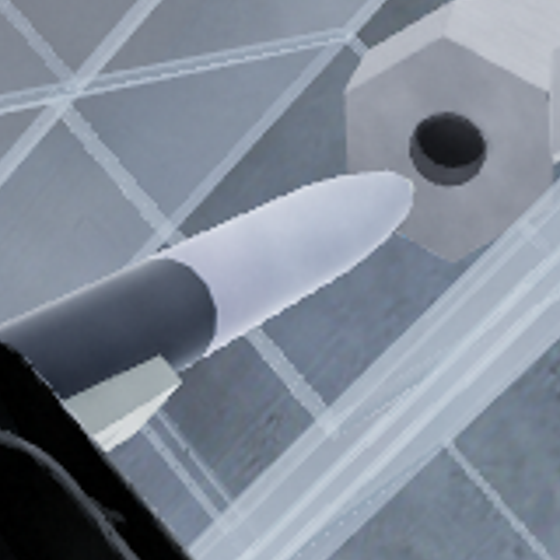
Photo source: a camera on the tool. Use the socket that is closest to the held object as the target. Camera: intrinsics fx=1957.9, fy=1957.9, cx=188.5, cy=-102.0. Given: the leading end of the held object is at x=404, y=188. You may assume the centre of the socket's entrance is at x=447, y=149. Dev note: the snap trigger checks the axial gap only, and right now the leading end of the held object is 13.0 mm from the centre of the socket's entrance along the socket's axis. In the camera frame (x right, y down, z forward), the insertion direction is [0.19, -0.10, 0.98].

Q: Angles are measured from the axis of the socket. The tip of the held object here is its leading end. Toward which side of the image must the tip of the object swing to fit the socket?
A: Left
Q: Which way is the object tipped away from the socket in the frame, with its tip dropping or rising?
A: dropping
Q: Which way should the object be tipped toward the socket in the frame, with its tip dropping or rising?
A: rising
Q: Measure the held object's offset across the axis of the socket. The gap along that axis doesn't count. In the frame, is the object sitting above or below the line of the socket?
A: Below
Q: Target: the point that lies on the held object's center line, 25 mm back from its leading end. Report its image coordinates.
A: x=337, y=222
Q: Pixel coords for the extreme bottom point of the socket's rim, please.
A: x=447, y=187
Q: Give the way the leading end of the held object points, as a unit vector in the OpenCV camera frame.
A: [0.41, -0.02, 0.91]
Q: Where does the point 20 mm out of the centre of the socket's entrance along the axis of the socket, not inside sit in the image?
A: x=437, y=186
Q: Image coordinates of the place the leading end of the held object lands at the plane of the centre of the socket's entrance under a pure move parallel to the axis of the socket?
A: x=411, y=163
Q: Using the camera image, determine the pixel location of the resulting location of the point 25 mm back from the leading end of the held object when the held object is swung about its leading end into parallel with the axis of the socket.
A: x=386, y=242
